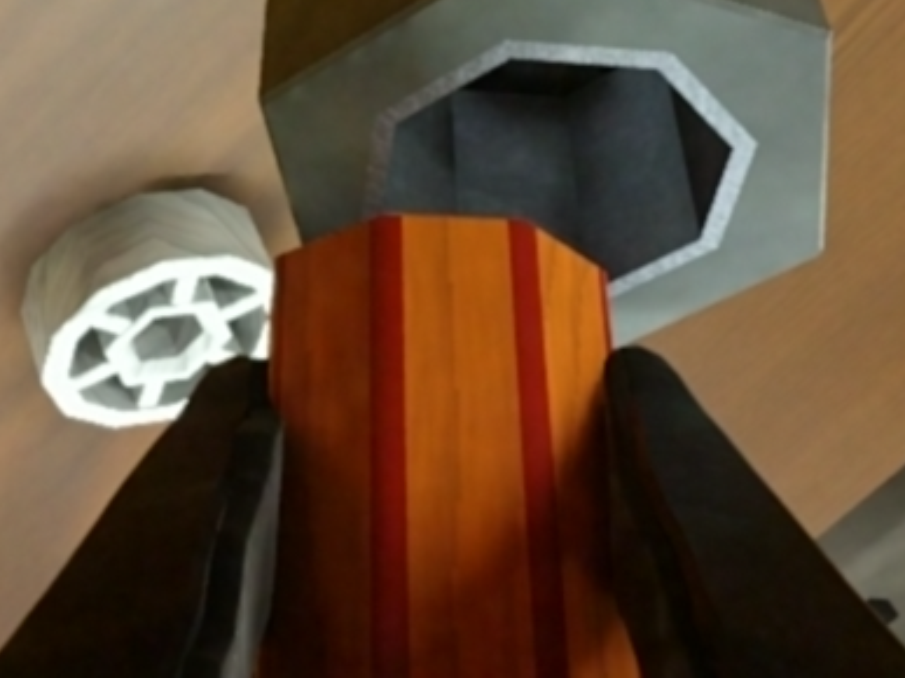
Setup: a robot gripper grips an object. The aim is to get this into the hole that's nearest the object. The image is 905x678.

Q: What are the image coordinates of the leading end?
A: (432, 291)
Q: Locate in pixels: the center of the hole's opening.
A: (553, 183)
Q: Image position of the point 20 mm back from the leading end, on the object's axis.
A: (441, 610)
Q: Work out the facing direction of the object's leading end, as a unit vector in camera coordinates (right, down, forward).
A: [0.00, -0.80, 0.59]
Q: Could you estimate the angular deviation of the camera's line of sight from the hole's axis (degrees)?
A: 48°
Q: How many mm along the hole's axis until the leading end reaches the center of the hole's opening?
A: 7.4 mm
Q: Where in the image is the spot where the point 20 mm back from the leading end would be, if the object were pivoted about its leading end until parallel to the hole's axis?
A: (442, 578)
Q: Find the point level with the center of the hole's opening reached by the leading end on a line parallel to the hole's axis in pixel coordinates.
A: (429, 206)
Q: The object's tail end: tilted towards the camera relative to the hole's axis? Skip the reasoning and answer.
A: No
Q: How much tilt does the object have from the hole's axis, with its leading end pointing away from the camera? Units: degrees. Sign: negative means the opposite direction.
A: -13
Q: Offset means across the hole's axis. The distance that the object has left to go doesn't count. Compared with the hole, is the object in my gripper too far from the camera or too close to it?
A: It's too far from the camera.
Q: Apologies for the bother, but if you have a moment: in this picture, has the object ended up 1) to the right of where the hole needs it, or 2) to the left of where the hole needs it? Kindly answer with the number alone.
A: 2
